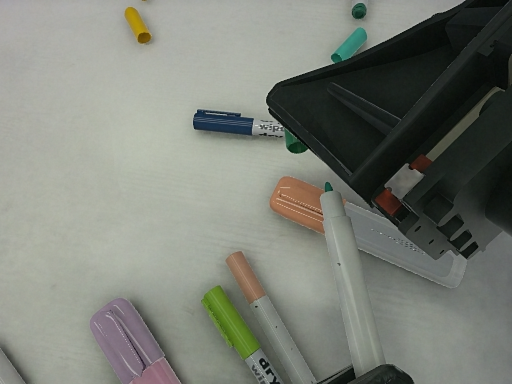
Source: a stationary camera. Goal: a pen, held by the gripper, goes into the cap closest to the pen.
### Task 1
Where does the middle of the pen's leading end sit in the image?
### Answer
[326, 181]
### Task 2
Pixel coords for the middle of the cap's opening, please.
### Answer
[298, 147]
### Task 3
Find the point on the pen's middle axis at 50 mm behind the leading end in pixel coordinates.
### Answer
[353, 295]
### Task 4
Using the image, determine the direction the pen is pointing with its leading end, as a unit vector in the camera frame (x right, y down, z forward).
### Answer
[-0.14, -0.92, 0.37]
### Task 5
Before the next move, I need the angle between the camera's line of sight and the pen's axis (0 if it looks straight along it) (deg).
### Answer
69 degrees
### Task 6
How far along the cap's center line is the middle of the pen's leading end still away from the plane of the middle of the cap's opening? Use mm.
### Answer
19 mm
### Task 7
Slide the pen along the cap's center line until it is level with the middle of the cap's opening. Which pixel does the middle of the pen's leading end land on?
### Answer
[321, 144]
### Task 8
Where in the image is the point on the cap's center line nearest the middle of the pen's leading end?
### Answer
[303, 184]
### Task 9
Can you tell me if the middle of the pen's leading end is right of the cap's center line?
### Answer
yes
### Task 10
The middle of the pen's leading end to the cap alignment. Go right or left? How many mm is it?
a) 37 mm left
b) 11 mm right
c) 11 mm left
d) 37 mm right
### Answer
c
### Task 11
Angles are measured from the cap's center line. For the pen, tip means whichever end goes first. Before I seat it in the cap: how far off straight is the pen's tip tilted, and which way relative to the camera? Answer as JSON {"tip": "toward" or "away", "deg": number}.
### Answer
{"tip": "toward", "deg": 2}
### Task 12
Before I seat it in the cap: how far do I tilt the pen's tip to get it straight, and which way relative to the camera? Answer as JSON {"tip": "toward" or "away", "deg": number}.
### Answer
{"tip": "away", "deg": 2}
